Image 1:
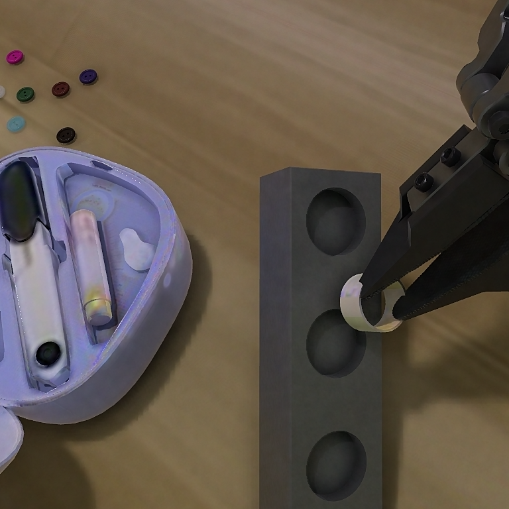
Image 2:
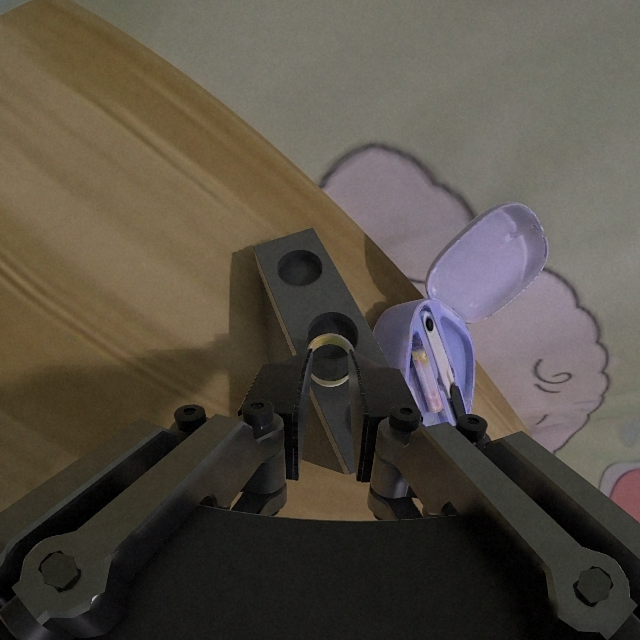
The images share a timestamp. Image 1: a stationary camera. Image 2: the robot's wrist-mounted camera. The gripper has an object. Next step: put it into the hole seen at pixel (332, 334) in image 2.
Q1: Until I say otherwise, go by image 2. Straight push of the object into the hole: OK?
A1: Not yet. Swing the object's rear end 5° away from the camera, pivoting on its leading end. Move the object 16 mm away from the camera. Then slide it straight in.
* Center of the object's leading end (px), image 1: [364, 302]
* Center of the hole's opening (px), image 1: [336, 343]
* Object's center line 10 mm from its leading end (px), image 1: [382, 301]
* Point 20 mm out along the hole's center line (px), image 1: [369, 350]
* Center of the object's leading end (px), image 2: [330, 364]
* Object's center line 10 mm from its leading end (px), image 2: [330, 357]
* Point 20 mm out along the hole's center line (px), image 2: [334, 313]
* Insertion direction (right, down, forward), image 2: [-0.01, 0.46, 0.89]
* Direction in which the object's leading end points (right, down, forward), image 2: [0.01, 0.39, 0.92]
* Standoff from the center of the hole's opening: 5 mm
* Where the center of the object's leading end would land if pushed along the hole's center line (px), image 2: [329, 367]
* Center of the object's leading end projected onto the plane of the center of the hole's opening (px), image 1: [356, 301]

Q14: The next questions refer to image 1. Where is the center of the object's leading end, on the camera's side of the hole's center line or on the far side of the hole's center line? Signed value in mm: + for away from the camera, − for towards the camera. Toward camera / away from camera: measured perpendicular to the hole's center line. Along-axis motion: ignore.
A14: 5
